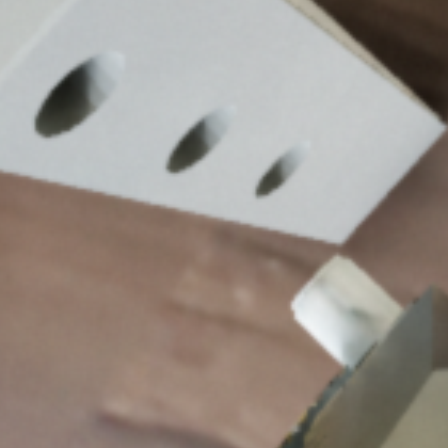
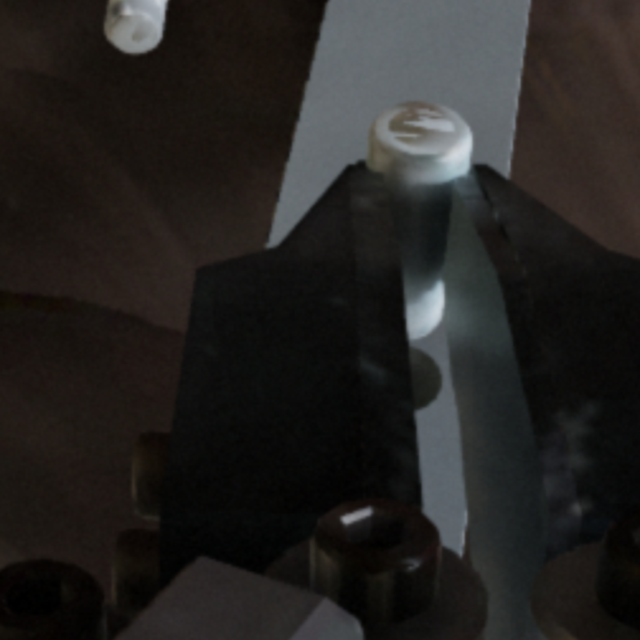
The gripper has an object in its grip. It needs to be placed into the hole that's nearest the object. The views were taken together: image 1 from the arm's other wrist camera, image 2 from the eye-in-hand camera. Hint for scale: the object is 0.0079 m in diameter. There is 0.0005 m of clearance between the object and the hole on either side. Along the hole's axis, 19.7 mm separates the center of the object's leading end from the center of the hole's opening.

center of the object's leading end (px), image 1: (315, 281)
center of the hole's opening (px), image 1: (201, 139)
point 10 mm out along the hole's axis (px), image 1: (271, 210)
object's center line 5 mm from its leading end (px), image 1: (358, 322)
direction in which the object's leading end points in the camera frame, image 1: [-0.72, -0.64, 0.27]
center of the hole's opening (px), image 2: (396, 377)
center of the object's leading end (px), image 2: (402, 316)
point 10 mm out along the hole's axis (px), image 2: (404, 309)
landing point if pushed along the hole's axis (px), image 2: (385, 456)
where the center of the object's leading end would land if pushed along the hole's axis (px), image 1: (164, 127)

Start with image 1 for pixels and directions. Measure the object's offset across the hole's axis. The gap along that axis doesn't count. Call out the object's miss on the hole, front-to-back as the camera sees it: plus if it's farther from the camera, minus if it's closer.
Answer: -10 mm

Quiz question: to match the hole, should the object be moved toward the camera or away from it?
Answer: Away from it

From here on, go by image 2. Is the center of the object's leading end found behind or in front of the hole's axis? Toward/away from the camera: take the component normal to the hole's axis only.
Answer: in front

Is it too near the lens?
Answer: Yes

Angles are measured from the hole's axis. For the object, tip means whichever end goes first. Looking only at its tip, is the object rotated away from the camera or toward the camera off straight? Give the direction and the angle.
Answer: Toward the camera, 5.5°
